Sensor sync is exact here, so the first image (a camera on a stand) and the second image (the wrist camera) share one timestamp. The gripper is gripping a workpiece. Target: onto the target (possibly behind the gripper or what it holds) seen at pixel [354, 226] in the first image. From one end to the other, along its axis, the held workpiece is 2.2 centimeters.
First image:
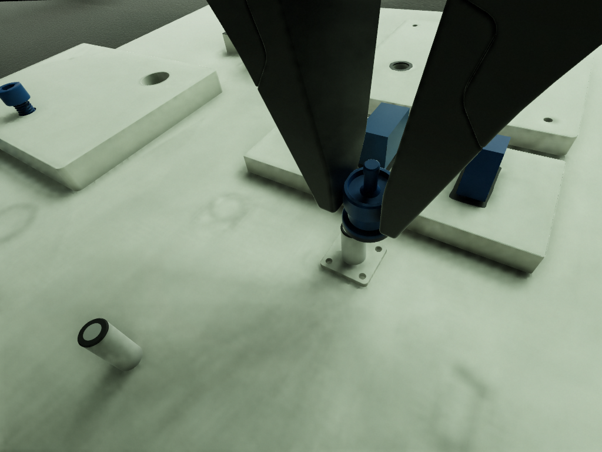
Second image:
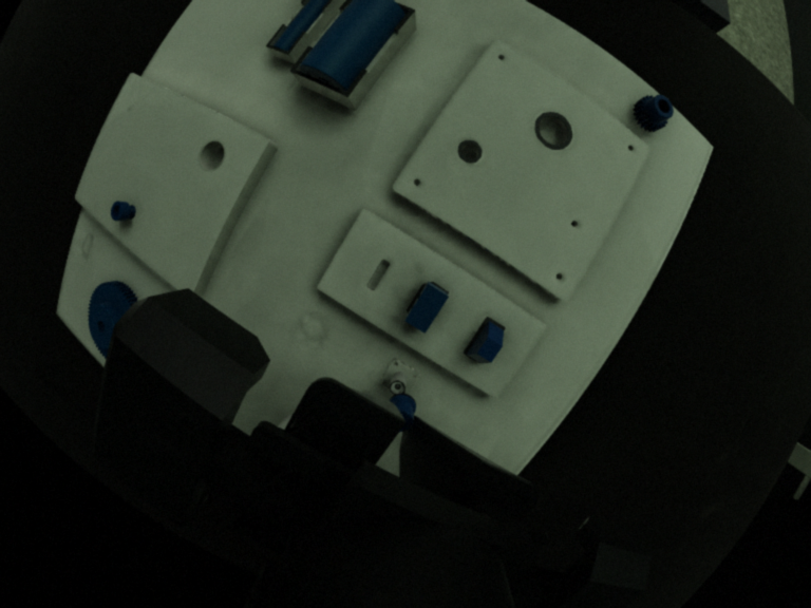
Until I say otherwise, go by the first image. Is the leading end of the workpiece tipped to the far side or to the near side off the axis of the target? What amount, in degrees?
8° to the far side
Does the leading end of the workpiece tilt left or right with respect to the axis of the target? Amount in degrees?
1° right
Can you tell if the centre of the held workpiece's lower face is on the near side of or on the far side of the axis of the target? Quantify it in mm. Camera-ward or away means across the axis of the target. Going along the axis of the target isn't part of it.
5.2 mm to the near side
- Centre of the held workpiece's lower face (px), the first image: (368, 221)
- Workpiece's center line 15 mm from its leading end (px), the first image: (370, 185)
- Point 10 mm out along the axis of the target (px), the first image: (354, 203)
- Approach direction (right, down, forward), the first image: [0.11, 0.65, 0.75]
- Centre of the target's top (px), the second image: (397, 388)
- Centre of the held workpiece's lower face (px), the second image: (402, 404)
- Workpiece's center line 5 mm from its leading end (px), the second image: (401, 409)
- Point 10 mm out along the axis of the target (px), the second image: (395, 395)
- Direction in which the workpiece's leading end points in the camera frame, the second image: [0.09, -0.28, 0.96]
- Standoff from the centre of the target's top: 8.6 mm
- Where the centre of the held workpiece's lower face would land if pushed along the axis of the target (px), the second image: (403, 398)
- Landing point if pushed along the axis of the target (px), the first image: (367, 240)
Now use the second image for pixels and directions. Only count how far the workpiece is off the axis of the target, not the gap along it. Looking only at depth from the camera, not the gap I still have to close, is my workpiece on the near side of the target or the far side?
It's on the far side.
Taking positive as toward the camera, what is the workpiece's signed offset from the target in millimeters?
-5.0 mm
